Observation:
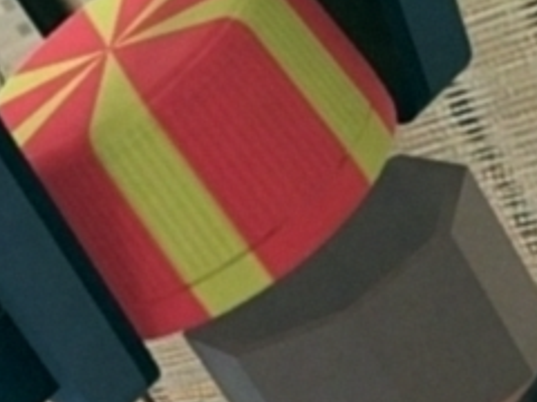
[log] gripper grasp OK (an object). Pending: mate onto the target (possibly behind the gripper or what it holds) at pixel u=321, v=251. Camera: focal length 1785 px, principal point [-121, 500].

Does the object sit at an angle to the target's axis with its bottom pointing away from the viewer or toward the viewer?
away
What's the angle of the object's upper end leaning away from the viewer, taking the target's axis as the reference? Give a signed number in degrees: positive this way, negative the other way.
-4
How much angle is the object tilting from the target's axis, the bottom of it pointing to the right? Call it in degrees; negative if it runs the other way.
3
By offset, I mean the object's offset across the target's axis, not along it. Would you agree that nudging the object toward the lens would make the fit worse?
No
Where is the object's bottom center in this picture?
[228, 210]
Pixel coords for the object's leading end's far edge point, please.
[190, 148]
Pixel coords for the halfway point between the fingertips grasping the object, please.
[189, 166]
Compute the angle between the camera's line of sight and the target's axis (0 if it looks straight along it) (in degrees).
66°
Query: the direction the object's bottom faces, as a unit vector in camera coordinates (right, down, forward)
[0.62, 0.66, 0.43]
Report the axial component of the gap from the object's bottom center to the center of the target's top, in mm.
5.1 mm
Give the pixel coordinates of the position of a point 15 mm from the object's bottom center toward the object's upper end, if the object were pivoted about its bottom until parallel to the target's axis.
[136, 68]
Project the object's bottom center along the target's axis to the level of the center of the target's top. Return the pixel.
[258, 257]
